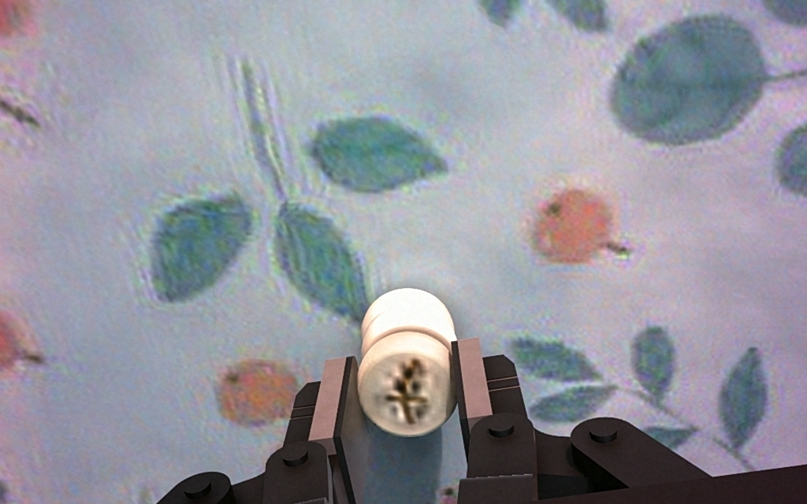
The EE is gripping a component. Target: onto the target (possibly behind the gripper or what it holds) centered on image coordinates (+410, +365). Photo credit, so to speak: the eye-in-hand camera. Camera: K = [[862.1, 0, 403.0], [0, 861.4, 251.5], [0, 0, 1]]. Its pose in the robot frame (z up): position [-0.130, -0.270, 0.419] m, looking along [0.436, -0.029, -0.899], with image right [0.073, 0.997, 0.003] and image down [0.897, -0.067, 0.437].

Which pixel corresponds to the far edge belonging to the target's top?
(410,404)
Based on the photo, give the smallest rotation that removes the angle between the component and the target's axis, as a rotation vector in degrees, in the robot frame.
[-1, 8, 0]
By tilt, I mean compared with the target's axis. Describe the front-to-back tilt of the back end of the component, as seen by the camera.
Leaning toward the camera
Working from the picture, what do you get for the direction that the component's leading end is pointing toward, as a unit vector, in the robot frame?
[0.13, 0.02, -0.99]
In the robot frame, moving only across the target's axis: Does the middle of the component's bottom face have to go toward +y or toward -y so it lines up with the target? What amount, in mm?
+y, 0.3 mm
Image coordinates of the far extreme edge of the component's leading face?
(409,418)
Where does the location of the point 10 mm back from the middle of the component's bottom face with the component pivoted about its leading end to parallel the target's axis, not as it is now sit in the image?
(409,398)
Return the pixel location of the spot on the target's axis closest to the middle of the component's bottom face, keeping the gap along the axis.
(410,374)
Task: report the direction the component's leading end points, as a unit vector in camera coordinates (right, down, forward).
[0.03, -0.32, 0.95]
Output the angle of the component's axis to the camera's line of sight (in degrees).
26.7°
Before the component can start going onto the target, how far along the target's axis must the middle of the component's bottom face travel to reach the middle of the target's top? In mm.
3.8 mm
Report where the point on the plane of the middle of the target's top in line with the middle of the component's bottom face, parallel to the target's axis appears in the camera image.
(408,366)
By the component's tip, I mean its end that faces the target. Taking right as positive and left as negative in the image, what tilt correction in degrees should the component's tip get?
-1.7°
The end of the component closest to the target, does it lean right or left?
It leans right.
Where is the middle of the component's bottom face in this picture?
(409,374)
